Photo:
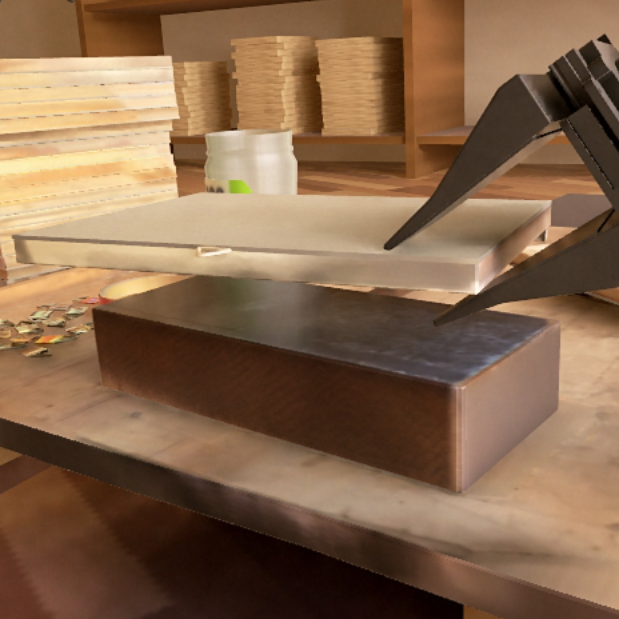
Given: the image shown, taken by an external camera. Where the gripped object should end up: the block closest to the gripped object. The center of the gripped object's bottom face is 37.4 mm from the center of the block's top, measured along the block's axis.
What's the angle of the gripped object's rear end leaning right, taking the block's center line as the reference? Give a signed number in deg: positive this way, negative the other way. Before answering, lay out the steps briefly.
Leading end at (301, 243)
10 mm back along its center line: (300, 223)
If it were straight, that would be at (300, 223)
The difference has a component of 0.3 px right
At about 2.0 px/mm, that's 0.3 / 2.0 = 0.2 mm
Its rear end leans asin(0.2 / 10) = 1° that way, so its leading end points left
Answer: +1
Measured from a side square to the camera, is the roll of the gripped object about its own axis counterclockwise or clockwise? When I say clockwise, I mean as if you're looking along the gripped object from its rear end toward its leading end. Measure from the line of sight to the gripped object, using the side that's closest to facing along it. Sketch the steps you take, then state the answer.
Across its leading end, its midline runs from (123, 234) to (521, 253)
Square to the camera, that would run from (80, 251) to (518, 234)
So it's rolled about 26° clockwise
Answer: Clockwise
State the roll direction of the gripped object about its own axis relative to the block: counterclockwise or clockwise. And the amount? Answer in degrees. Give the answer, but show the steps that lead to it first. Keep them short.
Across its leading end, its midline runs from (123, 234) to (521, 253)
Matched to the block, that would run from (154, 227) to (502, 264)
So it's rolled about 13° counterclockwise
Answer: 13° counterclockwise
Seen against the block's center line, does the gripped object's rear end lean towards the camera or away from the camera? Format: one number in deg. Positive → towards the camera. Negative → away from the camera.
-1
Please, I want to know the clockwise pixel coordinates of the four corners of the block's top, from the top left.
(84, 308), (215, 269), (564, 319), (462, 387)
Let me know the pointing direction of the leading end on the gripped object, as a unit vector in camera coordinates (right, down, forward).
[0.03, 0.97, 0.25]
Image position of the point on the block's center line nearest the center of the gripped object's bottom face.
(303, 242)
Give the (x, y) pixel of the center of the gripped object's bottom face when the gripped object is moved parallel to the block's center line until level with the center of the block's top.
(305, 314)
